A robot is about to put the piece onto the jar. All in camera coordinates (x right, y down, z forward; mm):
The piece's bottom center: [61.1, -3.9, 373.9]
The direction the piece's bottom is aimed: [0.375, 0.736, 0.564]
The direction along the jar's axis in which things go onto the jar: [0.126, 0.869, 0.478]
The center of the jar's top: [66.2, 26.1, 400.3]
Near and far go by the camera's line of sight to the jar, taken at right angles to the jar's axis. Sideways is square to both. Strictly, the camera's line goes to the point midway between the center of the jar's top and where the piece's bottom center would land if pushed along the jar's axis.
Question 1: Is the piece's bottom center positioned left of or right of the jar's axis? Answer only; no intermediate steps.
right
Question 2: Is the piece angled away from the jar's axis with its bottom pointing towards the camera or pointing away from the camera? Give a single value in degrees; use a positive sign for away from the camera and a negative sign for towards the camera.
10
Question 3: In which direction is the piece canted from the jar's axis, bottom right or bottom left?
right
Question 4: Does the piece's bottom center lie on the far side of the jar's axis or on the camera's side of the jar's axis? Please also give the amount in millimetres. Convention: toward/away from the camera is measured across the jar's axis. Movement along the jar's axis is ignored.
9 mm to the camera's side
